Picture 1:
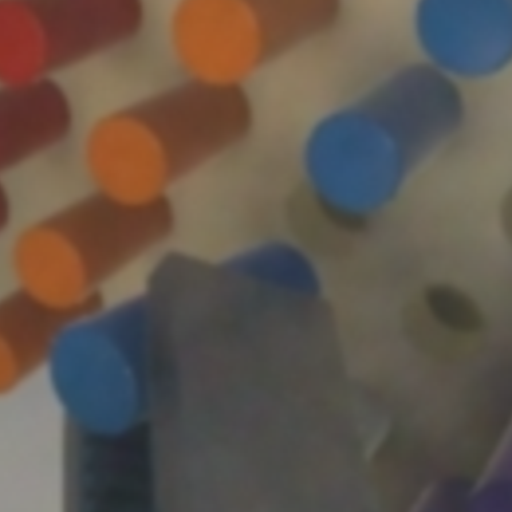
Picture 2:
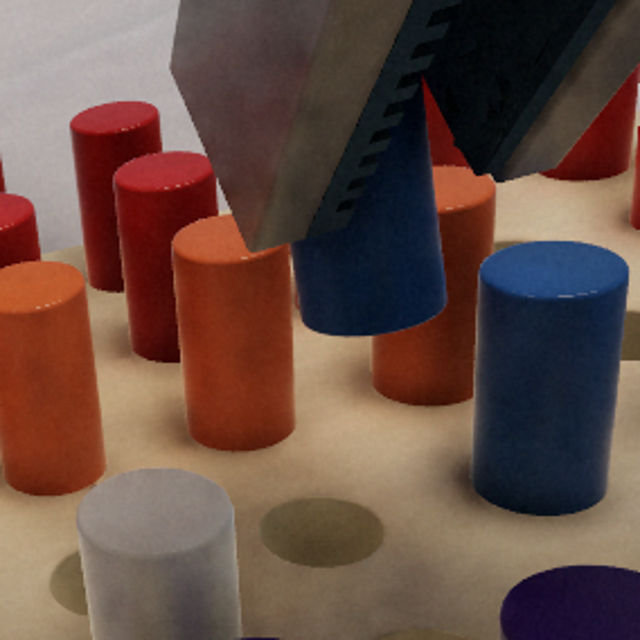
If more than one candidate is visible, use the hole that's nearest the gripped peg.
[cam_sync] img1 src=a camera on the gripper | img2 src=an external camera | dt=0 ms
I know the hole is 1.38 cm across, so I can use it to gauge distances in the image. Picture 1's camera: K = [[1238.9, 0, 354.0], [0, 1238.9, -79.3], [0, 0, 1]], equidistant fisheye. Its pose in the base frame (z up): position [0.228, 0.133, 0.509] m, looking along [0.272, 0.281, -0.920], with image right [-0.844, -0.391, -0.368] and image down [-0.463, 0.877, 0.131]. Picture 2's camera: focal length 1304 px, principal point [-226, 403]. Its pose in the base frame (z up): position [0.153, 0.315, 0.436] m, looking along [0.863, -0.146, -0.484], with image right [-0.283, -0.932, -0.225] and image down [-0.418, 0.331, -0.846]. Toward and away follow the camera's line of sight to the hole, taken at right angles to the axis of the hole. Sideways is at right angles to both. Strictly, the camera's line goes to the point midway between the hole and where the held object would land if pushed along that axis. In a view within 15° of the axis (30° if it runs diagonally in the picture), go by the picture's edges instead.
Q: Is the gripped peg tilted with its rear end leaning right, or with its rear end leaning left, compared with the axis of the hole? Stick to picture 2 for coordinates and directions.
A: left

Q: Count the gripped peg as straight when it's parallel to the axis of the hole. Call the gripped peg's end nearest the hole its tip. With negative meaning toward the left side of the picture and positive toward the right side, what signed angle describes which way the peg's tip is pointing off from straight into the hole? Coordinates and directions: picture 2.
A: +6.3°

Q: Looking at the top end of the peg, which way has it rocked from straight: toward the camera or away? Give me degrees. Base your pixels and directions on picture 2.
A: Away from the camera, 8.0°

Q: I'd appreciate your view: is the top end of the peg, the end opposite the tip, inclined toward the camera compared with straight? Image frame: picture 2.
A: No

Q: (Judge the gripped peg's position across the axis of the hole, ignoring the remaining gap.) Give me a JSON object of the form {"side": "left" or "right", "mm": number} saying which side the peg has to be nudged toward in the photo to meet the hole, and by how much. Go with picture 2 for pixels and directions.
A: {"side": "left", "mm": 5.8}

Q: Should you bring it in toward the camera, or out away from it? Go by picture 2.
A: Out away from it

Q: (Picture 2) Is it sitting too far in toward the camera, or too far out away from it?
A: Too far in toward the camera
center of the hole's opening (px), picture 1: [326, 217]
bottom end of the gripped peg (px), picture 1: [280, 286]
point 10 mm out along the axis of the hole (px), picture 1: [301, 238]
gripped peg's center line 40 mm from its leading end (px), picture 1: [91, 380]
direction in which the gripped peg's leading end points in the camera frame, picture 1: [0.51, -0.05, 0.86]
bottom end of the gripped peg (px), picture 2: [373, 313]
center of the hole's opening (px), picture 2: [321, 529]
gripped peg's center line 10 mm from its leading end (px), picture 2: [361, 224]
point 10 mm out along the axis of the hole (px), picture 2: [319, 461]
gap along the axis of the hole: 30.5 mm
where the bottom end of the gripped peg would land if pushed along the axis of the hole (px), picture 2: [373, 538]
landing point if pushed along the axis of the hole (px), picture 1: [358, 214]

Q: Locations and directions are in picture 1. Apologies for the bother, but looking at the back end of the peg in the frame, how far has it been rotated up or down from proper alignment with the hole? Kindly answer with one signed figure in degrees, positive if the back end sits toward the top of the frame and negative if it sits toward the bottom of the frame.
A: +9.6°

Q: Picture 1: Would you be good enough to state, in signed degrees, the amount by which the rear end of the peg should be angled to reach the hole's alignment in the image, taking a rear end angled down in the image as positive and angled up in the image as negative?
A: +9.6°
